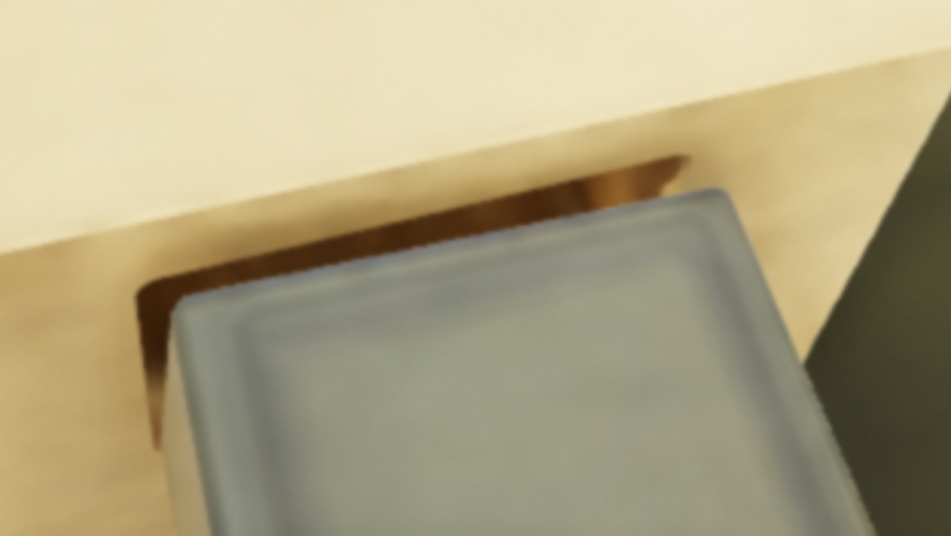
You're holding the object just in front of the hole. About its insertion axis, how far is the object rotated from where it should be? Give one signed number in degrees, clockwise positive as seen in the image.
+3°

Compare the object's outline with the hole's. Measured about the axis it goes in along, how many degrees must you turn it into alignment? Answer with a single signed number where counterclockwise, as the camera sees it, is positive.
+3 degrees

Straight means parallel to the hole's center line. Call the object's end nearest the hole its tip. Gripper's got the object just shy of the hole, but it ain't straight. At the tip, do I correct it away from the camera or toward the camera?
Away

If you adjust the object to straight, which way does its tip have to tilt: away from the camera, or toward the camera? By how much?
Away from the camera, 6 degrees

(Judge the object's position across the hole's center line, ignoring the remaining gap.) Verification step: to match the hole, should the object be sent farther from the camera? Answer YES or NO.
YES

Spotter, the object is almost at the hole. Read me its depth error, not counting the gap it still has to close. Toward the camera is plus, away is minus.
+6.6 mm

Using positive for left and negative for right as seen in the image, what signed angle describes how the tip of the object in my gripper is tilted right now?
-3°

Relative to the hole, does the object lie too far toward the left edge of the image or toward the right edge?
It lies too far toward the right edge.

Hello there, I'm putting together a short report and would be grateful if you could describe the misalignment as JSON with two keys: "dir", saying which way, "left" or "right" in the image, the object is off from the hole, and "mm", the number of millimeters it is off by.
{"dir": "right", "mm": 1.7}

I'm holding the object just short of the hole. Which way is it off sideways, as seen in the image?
Right.
